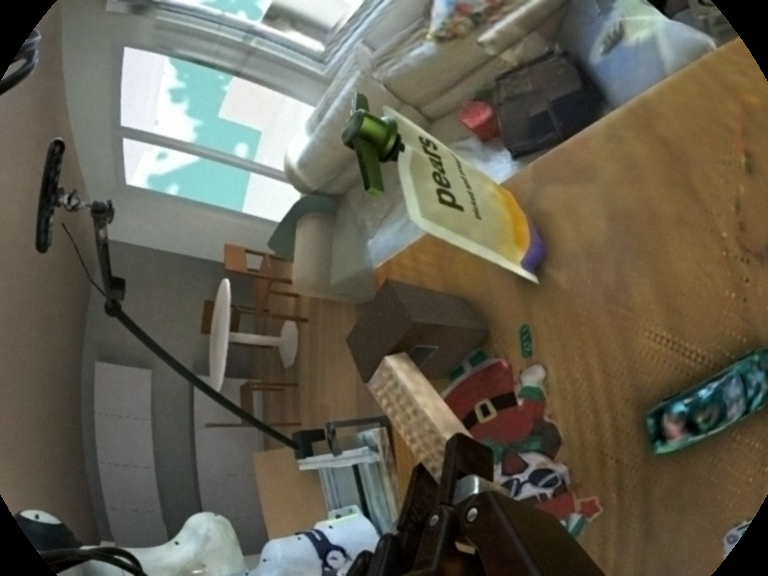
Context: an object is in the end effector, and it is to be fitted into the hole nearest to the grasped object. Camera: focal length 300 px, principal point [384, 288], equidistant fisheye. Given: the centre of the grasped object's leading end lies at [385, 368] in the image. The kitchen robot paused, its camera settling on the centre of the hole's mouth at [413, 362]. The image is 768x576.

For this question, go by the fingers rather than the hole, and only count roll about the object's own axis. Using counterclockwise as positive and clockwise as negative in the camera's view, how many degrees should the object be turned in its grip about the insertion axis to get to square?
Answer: -5.3°
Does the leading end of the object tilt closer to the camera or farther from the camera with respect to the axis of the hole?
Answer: closer
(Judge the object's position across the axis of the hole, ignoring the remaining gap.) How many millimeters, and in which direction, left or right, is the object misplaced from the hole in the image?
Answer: 15.2 mm, left
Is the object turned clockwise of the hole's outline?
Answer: No.
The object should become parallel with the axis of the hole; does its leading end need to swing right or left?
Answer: right
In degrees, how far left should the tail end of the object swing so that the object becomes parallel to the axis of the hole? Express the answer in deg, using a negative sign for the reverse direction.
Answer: 8.7
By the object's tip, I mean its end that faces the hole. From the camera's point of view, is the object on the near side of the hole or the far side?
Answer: The near side.
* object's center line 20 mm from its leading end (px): [407, 398]
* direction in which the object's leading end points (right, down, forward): [-0.53, -0.63, 0.57]
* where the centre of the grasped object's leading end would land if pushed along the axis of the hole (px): [383, 363]
